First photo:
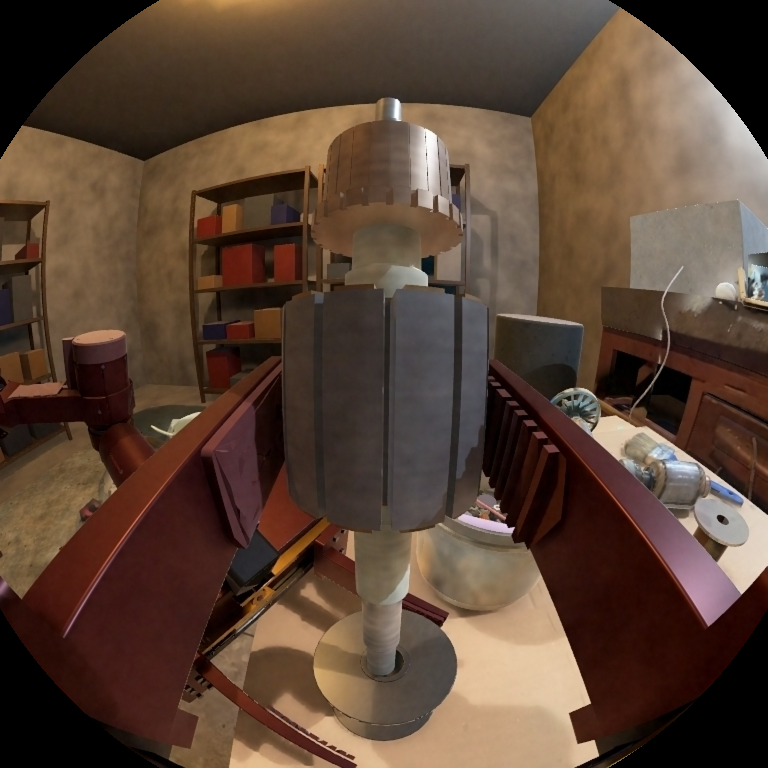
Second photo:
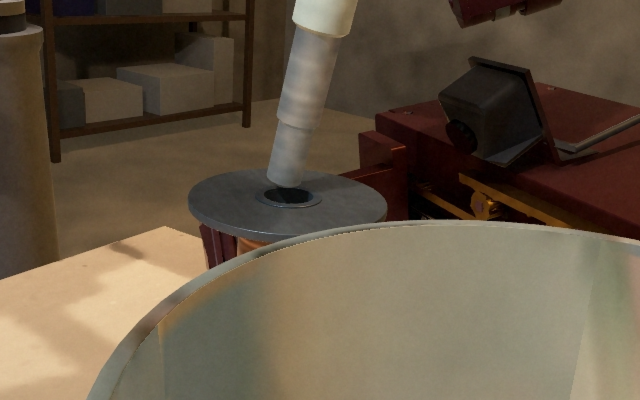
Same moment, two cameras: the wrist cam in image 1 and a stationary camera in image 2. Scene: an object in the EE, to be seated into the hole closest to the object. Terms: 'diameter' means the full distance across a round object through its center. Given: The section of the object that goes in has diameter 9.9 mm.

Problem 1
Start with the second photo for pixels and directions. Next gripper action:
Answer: Tilt the object's upper end 10° left and 8° away from the camera, pivoting on its leading end. Shift the object 0.0018 m right and 0.0034 m toward the camera. Then guide it straight in.
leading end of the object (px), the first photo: x=381, y=666
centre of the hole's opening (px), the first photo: x=385, y=661
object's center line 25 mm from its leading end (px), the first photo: x=381, y=628
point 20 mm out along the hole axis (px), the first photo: x=386, y=642
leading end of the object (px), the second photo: x=283, y=181
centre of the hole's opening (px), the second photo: x=288, y=195
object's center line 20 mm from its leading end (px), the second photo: x=299, y=116
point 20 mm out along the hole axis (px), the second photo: x=292, y=125
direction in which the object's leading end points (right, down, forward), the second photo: [-0.24, 0.87, 0.44]
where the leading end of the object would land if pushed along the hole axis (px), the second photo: x=282, y=191
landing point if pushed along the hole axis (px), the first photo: x=380, y=668
